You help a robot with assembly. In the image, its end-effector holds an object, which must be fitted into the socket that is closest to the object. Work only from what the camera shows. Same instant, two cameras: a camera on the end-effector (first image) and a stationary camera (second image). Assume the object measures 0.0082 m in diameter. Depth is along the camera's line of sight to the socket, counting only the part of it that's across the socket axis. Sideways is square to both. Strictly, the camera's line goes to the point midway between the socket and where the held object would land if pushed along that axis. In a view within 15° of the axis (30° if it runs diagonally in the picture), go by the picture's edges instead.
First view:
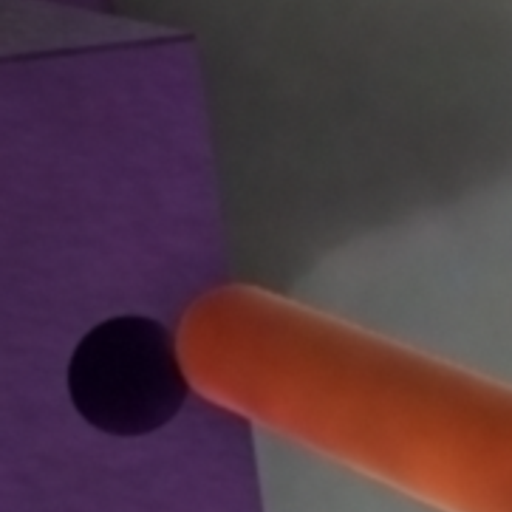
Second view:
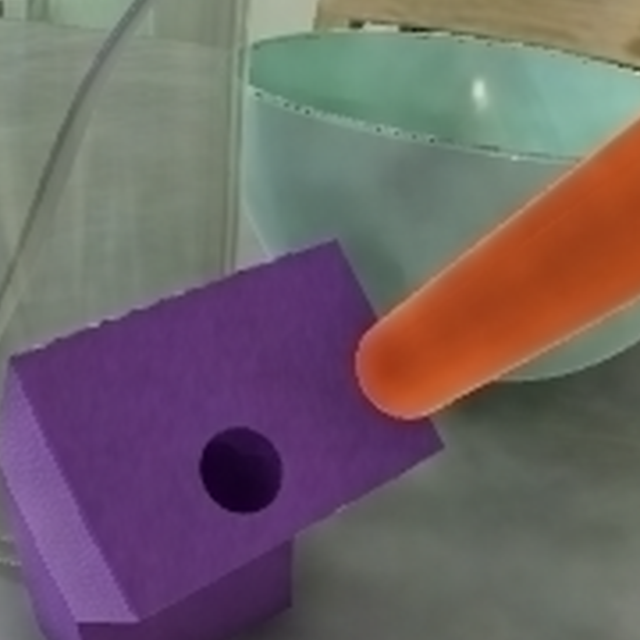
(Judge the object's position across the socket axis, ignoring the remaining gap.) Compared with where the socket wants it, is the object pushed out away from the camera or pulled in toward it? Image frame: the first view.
Pulled in
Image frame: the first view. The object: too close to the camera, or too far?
Too close
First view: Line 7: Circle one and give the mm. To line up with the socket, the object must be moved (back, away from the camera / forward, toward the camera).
Back, away from the camera, 4.2 mm
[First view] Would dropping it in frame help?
Yes
